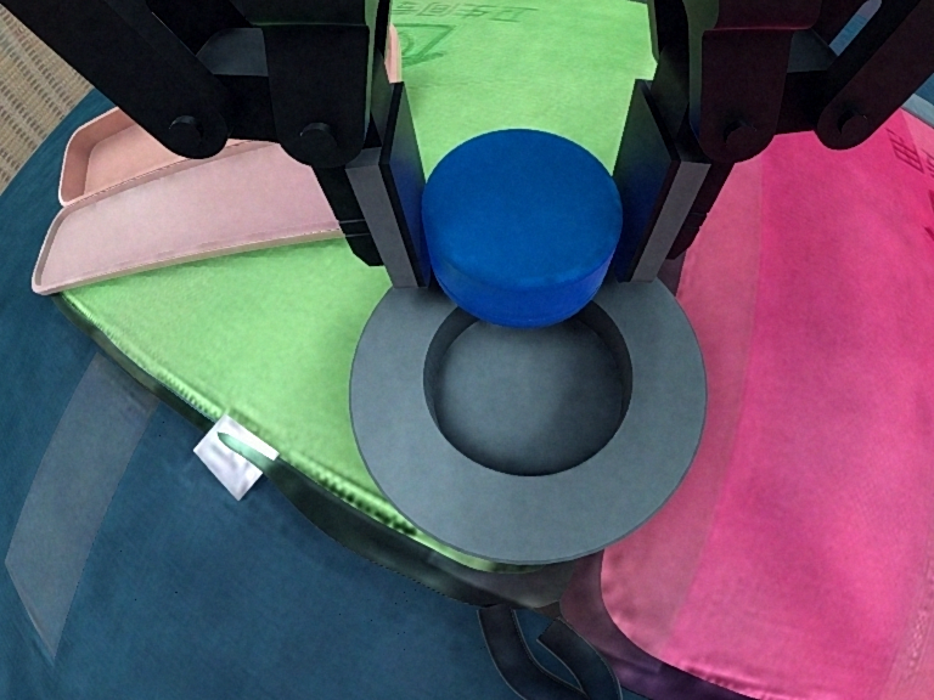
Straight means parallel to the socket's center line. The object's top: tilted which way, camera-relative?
Toward the camera.

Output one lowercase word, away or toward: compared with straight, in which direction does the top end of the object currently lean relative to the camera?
toward

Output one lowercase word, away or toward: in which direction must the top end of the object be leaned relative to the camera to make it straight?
away

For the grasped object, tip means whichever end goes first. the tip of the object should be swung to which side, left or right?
right

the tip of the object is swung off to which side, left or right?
left

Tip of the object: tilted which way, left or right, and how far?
3.9° to the left

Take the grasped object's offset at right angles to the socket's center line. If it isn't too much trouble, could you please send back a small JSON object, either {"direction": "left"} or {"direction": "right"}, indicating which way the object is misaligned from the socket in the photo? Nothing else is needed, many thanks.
{"direction": "left"}

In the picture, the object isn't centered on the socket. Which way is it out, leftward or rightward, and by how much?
Leftward, 1 mm

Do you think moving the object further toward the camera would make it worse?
No

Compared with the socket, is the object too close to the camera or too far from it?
Too far
